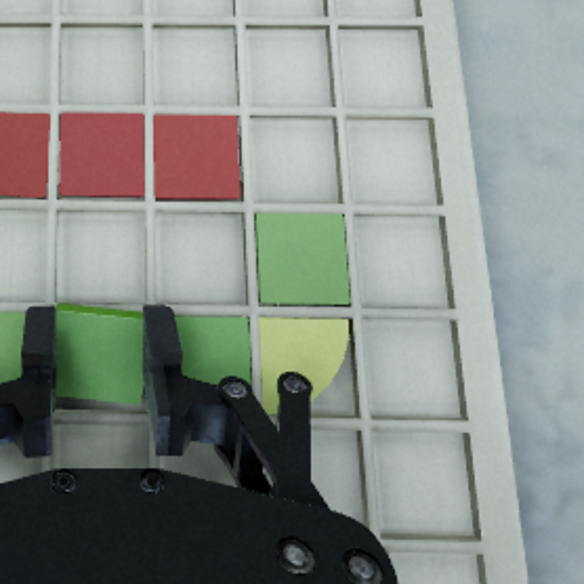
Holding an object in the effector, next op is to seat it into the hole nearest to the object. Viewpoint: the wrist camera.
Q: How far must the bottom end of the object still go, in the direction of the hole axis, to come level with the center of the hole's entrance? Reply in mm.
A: Unclear when looking along the axis: roughly 0 to 15 mm. A side view would settle it.
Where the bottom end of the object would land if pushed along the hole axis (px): (98, 345)

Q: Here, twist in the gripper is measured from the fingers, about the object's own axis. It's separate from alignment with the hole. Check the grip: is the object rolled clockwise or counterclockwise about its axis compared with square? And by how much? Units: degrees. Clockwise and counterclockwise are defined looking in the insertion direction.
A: 7 deg clockwise
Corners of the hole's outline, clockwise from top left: (54, 312), (147, 314), (148, 414), (52, 412)

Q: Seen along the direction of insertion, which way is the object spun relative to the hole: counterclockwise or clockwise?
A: It's spun clockwise.
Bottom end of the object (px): (99, 350)
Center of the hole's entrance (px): (100, 362)

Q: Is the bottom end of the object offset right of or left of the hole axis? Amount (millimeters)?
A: 0.6 mm left

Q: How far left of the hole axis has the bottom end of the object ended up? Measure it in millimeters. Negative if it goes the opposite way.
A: 0.6

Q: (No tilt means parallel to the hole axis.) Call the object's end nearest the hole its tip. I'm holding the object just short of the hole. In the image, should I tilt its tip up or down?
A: Down

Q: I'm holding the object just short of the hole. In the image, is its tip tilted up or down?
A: Up

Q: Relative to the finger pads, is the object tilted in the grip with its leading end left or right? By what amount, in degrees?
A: Hard to tell from this view: probably between 19 deg left and 17 deg right. A closer look or another angle would help.

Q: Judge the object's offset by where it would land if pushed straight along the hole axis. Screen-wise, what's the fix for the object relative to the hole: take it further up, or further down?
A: Take it further down on the screen.

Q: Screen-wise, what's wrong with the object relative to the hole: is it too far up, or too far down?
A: It's too far up on the screen.

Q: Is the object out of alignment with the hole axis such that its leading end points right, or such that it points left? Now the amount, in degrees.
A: Can't tell exactly from this view: probably between 11 deg left and 22 deg right. A closer look or another angle would help.
